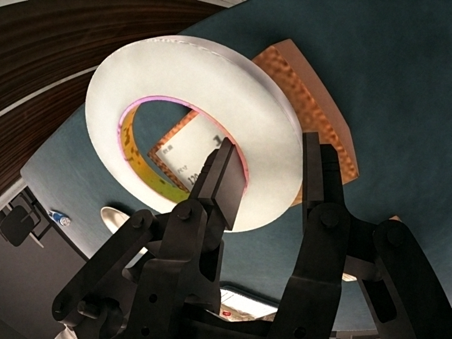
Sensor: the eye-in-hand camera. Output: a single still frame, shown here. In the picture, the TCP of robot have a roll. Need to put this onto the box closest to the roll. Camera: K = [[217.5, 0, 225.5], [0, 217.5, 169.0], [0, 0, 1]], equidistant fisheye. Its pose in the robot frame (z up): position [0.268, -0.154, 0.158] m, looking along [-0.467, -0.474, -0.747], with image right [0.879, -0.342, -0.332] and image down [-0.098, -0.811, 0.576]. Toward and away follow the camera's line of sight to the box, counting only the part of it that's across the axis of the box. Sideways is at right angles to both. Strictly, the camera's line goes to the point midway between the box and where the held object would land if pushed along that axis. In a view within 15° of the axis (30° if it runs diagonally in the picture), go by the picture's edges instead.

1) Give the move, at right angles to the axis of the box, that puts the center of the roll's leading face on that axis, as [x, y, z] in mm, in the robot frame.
[20.7, -19.1, 0.0]

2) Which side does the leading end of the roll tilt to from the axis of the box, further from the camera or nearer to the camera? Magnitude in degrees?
Nearer, 4°

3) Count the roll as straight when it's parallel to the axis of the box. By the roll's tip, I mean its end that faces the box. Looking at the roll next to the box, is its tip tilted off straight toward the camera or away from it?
Its tip is tilted off toward the camera.

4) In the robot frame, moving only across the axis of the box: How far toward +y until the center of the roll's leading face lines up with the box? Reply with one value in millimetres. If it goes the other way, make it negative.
-19.1

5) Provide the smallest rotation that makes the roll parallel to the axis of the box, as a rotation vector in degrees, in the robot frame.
[-8, -1, 0]

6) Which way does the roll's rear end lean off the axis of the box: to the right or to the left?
Right

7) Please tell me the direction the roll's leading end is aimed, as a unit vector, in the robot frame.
[-0.02, 0.14, -0.99]
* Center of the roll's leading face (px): (188,152)
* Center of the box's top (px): (239,165)
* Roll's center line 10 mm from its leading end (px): (181,165)
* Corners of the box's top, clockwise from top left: (145,154), (269,39), (362,179), (223,231)
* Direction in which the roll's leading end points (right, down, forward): [0.26, -0.69, 0.68]
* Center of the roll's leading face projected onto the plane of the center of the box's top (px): (197,142)
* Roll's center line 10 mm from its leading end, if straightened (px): (179,162)
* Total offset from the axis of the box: 28.2 mm
